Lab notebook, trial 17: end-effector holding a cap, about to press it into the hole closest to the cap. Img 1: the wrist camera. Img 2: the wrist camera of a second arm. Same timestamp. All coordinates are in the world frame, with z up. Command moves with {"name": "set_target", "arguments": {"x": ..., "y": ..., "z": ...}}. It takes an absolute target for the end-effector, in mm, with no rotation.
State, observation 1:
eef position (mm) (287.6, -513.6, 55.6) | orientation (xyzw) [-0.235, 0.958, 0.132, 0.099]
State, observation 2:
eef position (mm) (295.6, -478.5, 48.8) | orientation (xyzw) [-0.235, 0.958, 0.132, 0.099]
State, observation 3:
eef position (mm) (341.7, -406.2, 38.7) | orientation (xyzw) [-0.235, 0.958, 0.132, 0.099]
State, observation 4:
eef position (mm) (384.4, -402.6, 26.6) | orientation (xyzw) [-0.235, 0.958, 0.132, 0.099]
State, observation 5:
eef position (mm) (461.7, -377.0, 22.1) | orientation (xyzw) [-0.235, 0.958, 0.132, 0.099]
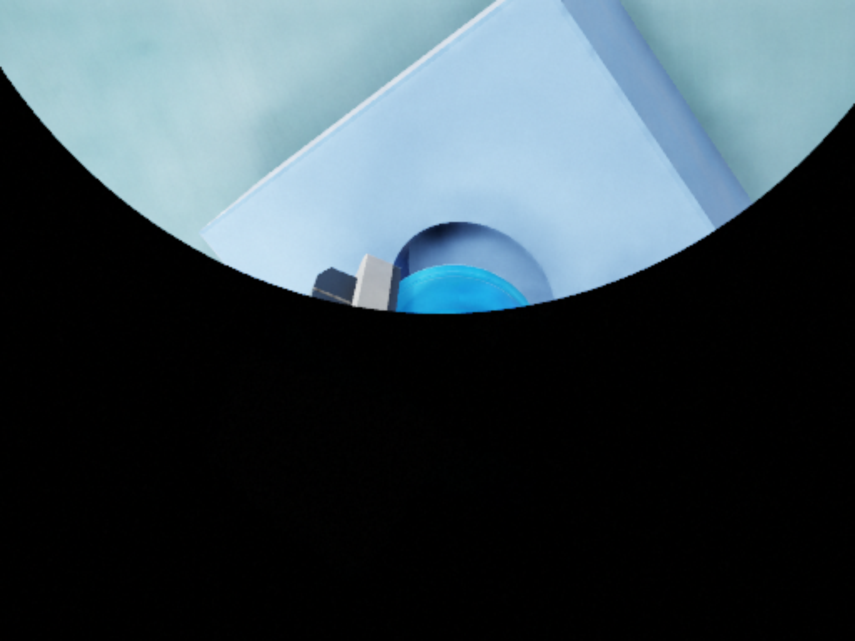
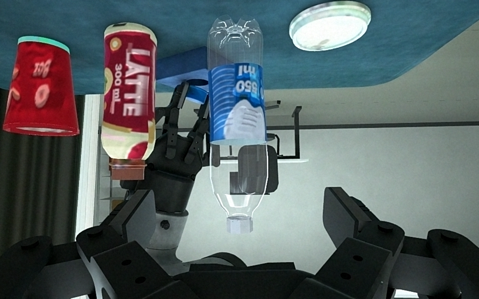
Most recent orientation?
[-0.235, 0.958, 0.132, 0.099]

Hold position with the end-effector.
{"name": "set_target", "arguments": {"x": 461.7, "y": -377.0, "z": 22.1}}

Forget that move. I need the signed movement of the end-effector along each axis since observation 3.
(120.0, 29.2, -16.6)
